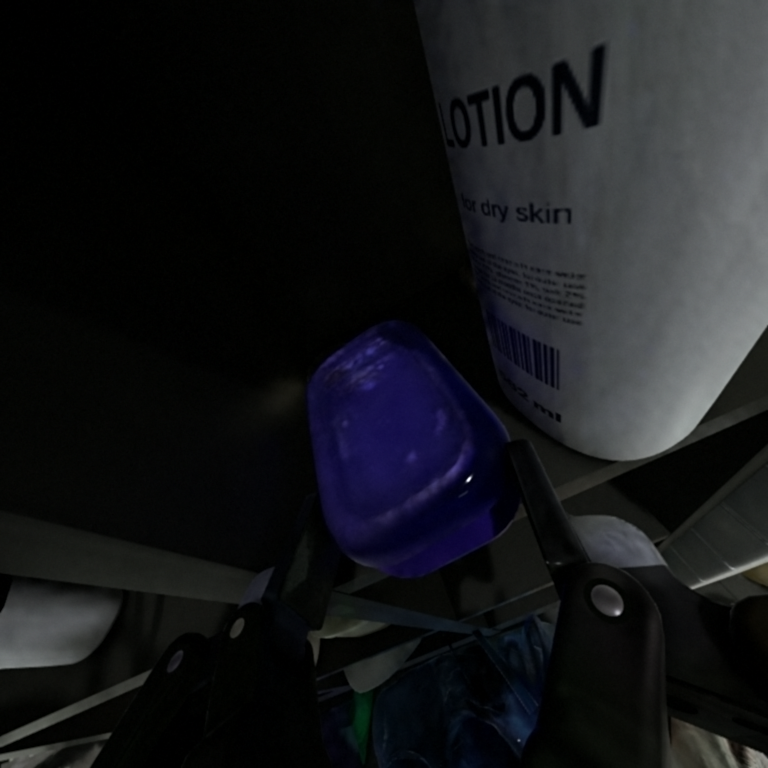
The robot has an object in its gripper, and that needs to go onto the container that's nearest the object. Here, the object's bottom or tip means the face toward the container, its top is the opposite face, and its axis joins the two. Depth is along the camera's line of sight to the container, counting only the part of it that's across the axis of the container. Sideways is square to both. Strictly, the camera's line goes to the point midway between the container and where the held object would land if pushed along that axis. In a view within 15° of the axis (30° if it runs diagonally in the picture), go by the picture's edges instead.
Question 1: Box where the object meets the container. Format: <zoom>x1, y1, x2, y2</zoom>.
<zoom>230, 250, 660, 680</zoom>
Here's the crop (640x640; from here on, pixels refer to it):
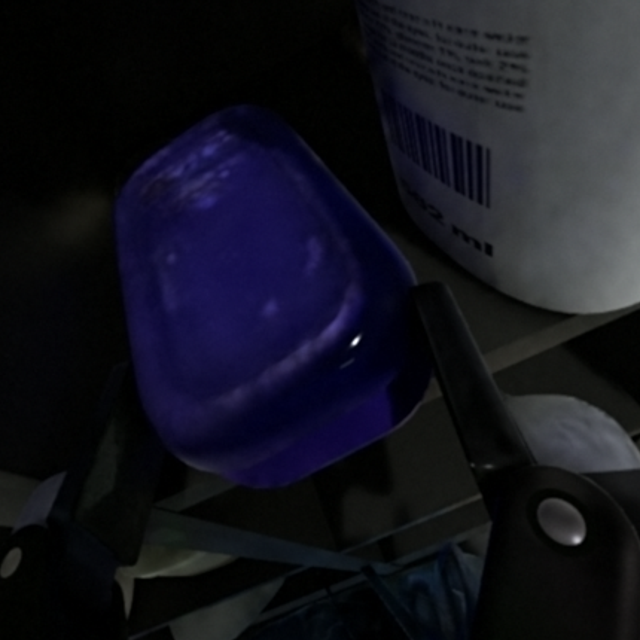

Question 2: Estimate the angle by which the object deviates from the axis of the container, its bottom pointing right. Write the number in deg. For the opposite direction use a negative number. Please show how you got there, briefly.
Bottom at (230, 245)
10 mm back along its center line: (213, 227)
If it were straight, that would be at (216, 225)
The difference has a component of 3.1 px left
At about 3.57 px/mm, that's 3.1 / 3.57 = 0.9 mm
Its top leans asin(0.9 / 10) = 5° that way, so its bottom points right
=> 5
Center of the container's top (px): (260, 282)
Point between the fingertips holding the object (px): (273, 326)
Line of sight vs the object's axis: 44 degrees
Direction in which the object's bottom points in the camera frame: [0.48, 0.58, 0.66]
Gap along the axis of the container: 24.0 mm
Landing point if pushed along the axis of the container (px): (259, 284)
